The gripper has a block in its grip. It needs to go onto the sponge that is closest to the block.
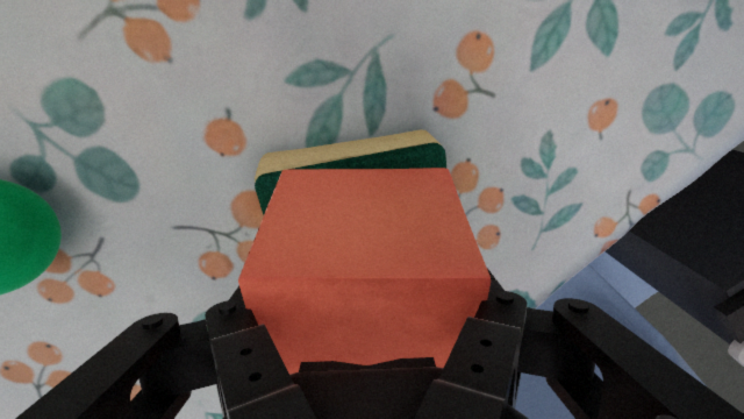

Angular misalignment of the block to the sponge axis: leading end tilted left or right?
Right
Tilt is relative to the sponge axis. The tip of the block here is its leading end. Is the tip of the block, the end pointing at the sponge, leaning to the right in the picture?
Yes
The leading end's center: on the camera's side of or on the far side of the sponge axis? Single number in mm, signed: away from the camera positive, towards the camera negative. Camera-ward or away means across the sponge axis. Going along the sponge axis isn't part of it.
-8
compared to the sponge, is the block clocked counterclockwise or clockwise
clockwise
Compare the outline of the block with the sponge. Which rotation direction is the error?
Clockwise
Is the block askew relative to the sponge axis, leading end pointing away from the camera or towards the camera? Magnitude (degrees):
Towards, 7°
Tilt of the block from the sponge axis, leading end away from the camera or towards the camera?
Towards
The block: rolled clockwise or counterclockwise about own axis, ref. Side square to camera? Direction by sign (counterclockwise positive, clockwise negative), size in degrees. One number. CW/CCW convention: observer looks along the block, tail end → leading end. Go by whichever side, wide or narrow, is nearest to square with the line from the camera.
-1
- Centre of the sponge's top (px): (360, 216)
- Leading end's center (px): (367, 232)
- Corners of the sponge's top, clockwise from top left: (250, 178), (446, 142), (453, 248), (282, 282)
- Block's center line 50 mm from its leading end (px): (369, 314)
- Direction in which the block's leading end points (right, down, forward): [-0.03, -0.54, 0.84]
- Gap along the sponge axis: 36 mm
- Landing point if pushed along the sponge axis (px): (359, 202)
